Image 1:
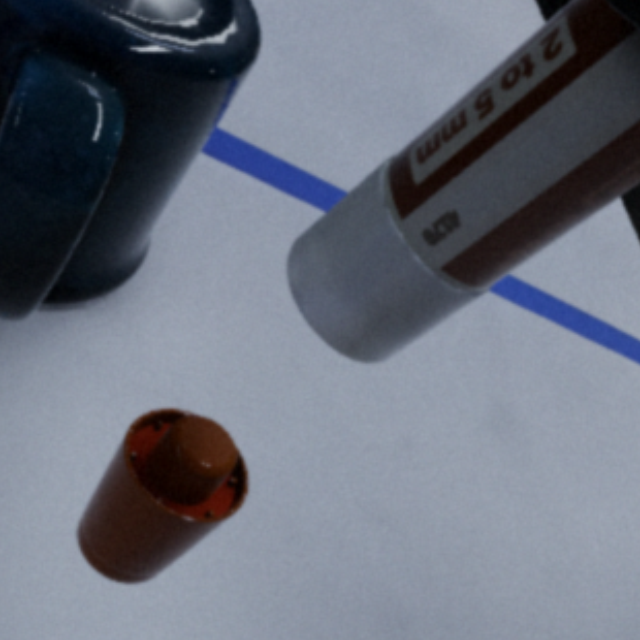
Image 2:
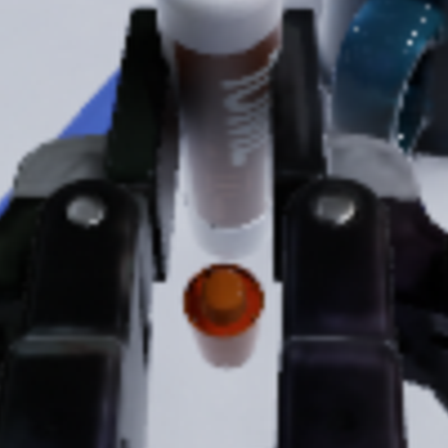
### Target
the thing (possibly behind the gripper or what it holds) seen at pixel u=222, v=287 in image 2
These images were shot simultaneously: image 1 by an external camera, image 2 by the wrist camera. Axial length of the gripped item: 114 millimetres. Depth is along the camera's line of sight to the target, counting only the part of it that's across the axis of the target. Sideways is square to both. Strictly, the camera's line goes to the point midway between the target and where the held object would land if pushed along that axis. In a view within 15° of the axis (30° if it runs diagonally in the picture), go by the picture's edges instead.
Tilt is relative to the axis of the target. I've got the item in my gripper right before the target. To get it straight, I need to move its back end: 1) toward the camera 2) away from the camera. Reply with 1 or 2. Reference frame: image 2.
2
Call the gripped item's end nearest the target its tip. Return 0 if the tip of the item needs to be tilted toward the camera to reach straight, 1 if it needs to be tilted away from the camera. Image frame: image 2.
0
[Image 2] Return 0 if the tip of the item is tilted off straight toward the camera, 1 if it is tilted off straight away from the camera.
1
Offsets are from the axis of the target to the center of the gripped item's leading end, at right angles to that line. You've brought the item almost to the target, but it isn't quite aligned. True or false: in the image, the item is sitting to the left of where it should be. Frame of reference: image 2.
False
